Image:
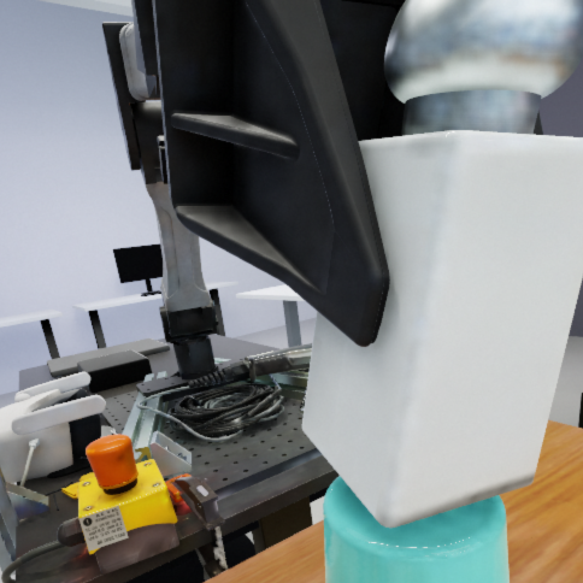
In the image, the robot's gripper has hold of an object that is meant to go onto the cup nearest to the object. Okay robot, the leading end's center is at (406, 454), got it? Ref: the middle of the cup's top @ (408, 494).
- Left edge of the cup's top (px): (324, 492)
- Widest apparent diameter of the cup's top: 181 px
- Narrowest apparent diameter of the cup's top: 98 px
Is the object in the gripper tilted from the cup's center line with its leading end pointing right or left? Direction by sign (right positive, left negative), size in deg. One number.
-10
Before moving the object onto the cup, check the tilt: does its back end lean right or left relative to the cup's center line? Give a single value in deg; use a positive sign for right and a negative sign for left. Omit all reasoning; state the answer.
10
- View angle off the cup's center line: 57 degrees
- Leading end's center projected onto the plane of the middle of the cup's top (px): (408, 494)
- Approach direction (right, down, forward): [0.13, 0.94, 0.30]
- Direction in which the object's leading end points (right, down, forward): [-0.01, 0.90, 0.44]
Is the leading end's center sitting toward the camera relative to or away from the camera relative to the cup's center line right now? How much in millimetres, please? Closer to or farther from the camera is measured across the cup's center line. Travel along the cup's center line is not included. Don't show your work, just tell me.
0 mm
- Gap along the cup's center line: 10 mm
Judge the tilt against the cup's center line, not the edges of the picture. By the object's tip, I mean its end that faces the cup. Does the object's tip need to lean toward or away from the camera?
It needs to lean toward the camera.
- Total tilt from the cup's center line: 12 degrees
